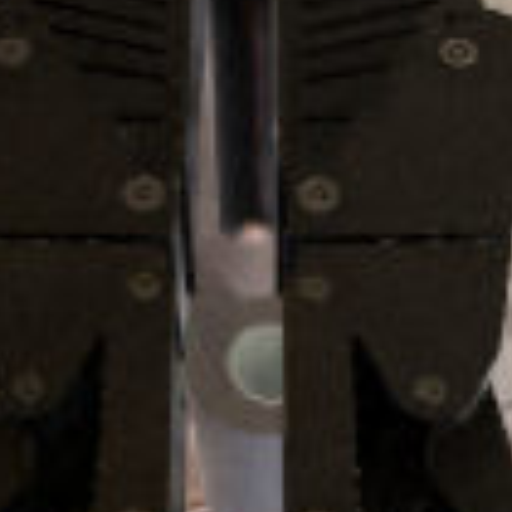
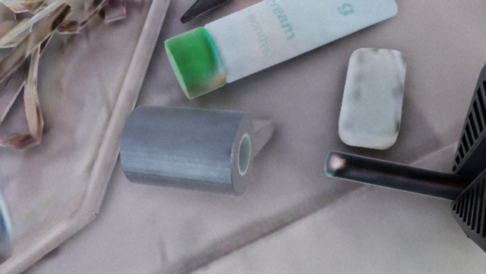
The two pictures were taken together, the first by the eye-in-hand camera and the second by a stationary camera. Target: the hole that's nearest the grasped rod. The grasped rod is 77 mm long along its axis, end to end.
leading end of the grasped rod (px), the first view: (245, 227)
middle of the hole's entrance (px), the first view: (271, 363)
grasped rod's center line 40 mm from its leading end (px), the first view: (241, 30)
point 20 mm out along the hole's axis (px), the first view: (268, 301)
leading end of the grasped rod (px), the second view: (326, 162)
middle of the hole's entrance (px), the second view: (244, 154)
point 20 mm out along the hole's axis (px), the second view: (297, 159)
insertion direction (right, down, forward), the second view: [-0.96, -0.08, 0.25]
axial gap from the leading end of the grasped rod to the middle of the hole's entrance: 30 mm
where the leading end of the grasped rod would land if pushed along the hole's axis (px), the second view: (250, 154)
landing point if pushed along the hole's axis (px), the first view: (252, 327)

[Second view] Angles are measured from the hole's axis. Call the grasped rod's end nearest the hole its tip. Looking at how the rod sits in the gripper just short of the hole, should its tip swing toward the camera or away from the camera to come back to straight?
Its tip should swing 10° away from the camera.

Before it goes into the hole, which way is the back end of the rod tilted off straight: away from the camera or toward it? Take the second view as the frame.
The back end is tilted 10° away from the camera.

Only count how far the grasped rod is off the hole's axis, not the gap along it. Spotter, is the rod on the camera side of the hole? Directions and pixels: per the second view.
No

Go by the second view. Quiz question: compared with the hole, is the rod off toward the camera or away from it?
Away from it

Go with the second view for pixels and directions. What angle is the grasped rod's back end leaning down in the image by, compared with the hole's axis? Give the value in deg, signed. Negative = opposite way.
6

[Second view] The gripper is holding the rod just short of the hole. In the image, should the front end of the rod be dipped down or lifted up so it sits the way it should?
down

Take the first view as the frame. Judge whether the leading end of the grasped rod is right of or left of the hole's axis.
left

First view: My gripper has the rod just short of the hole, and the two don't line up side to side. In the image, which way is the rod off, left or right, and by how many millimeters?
Left, 3 mm
